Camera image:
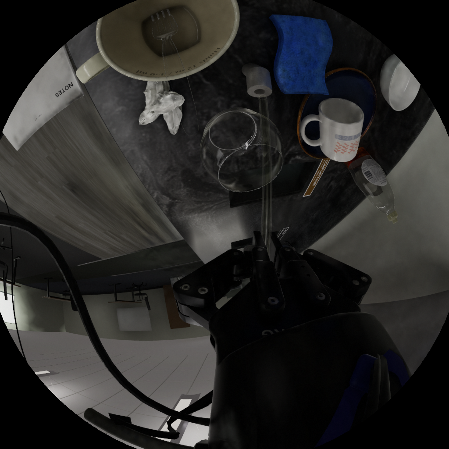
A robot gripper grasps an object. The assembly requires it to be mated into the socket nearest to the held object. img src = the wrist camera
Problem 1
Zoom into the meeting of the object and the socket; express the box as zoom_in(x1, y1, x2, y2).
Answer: zoom_in(200, 60, 300, 160)
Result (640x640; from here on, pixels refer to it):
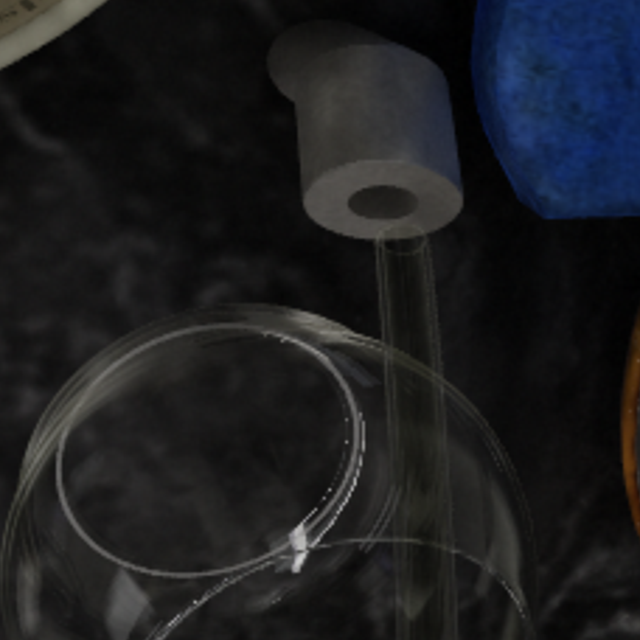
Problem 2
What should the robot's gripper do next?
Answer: Tilt the object's tail end 12 deg away from the camera, pivoting on its leading end. Move the object 3 mm left and 2 mm away from the camera. Then slide it straight in.
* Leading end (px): (401, 238)
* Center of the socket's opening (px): (383, 203)
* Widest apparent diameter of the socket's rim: 71 px
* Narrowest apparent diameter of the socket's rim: 35 px
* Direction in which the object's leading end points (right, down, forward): [0.03, -1.00, -0.02]
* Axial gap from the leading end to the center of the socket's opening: 10 mm
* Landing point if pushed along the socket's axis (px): (397, 197)
